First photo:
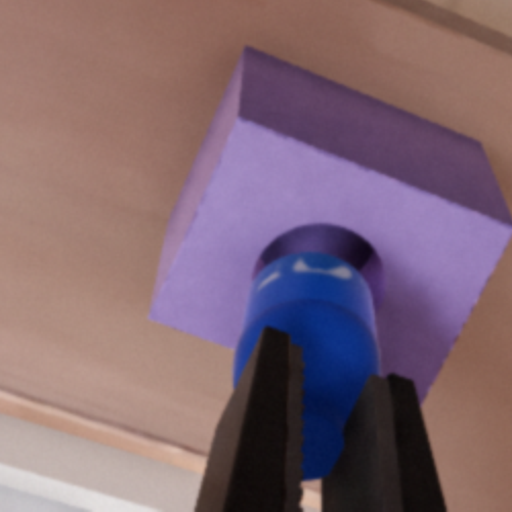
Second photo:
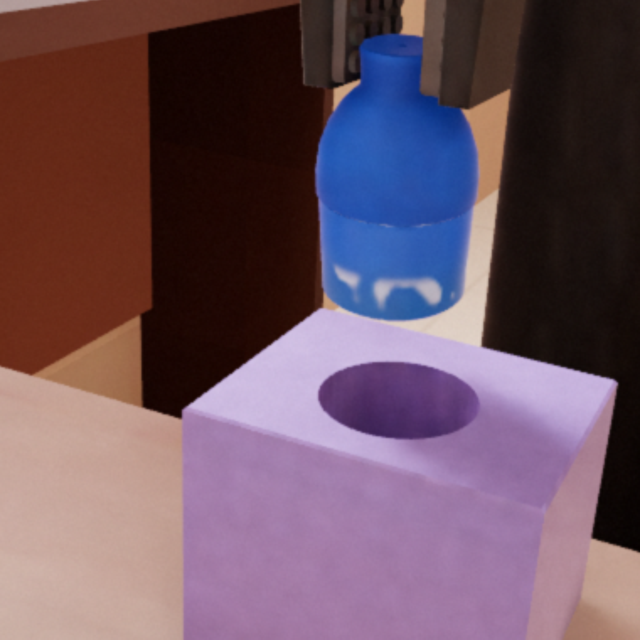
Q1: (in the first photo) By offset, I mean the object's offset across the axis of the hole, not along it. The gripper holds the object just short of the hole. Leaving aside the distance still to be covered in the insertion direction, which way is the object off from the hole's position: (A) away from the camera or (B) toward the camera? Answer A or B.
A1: B

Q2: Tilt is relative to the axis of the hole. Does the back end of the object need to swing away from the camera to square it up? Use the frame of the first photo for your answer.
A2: No

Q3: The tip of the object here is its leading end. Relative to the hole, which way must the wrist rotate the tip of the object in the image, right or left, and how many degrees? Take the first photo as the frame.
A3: Left, 3 degrees

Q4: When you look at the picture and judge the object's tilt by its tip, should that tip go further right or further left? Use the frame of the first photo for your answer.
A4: The tip should go further left.

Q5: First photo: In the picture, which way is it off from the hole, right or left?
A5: left
